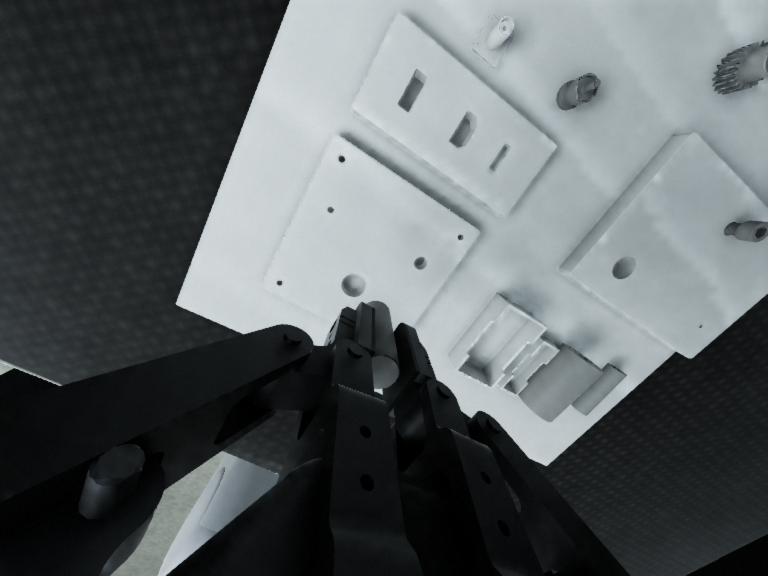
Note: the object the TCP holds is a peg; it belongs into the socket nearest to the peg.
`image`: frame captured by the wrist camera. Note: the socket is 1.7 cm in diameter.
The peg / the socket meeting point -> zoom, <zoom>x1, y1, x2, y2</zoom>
<zoom>310, 260, 470, 420</zoom>
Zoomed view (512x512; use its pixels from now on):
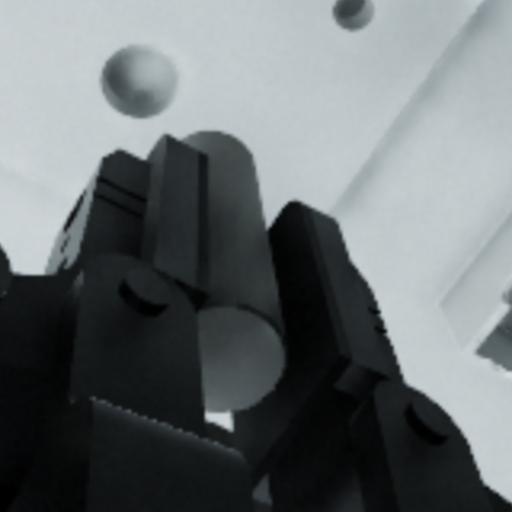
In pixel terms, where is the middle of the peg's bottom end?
(209, 172)
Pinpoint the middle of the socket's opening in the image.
(140, 82)
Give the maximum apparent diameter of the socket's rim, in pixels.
79 px
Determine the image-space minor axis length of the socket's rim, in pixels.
73 px
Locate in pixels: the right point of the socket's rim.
(179, 83)
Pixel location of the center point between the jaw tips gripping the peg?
(216, 250)
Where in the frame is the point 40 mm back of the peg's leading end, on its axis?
(217, 313)
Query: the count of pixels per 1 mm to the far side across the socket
4.2
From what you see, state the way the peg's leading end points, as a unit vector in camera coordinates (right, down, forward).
[-0.06, -0.36, 0.93]
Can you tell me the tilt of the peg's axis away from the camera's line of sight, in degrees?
27°
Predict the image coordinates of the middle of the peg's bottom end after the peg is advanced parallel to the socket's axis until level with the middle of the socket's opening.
(203, 79)
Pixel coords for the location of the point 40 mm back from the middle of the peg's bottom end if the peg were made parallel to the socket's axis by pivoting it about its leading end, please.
(218, 315)
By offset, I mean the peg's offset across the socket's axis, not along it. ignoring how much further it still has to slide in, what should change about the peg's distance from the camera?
make it farther
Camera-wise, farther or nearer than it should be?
Nearer
